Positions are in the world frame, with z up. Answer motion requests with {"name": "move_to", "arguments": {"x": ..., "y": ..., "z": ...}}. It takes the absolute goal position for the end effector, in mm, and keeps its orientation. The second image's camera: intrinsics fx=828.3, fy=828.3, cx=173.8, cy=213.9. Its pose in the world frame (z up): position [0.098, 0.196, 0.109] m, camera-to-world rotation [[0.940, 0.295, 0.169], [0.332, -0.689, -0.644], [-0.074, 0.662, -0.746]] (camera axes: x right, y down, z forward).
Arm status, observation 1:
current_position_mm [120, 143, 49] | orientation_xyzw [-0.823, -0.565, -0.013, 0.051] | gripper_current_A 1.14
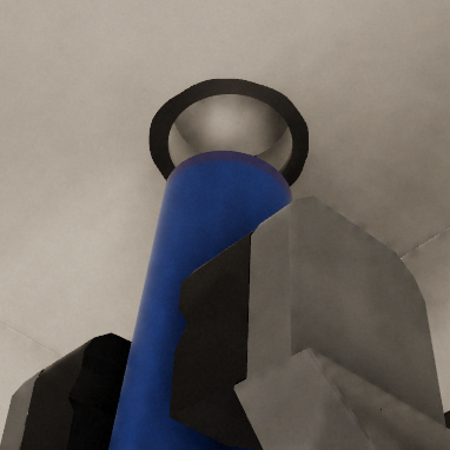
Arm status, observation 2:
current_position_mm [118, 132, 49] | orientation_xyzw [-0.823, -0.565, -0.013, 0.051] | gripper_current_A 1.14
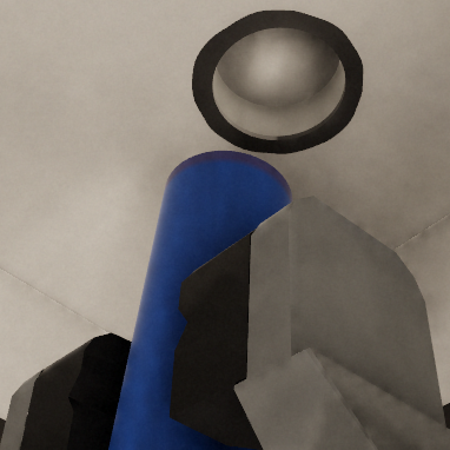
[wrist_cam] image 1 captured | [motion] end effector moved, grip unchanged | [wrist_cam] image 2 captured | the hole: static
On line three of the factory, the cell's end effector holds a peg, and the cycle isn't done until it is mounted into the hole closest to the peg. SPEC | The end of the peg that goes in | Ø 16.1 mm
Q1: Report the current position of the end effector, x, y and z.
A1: [118, 132, 49]
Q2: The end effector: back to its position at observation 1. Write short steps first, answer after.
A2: Now at [118, 132, 49]
Move by [2, 11, 0]
x: 118 + 2 = 120
y: 132 + 11 = 143
z: 49 + 0 = 49
Answer: {"name": "move_to", "arguments": {"x": 120, "y": 143, "z": 49}}
